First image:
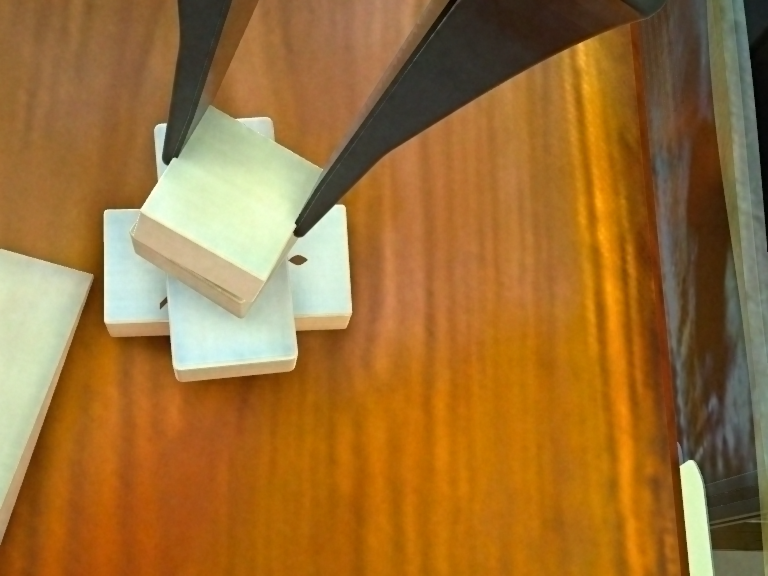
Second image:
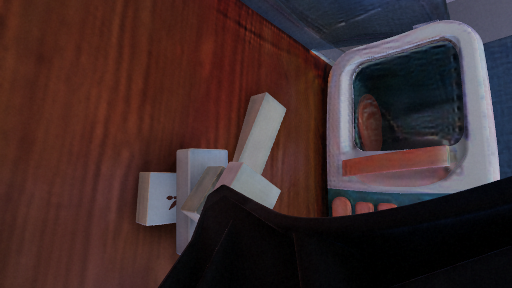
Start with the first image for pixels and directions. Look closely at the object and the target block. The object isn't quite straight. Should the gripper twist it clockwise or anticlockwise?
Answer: clockwise

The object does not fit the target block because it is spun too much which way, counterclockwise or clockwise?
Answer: counterclockwise

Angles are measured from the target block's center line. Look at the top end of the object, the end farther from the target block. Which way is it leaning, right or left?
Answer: Right

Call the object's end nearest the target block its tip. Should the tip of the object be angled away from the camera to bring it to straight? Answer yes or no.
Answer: yes

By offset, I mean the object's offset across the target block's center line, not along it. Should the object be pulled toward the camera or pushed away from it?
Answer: pushed

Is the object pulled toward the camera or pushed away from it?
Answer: pulled

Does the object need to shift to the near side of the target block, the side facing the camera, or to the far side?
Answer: far
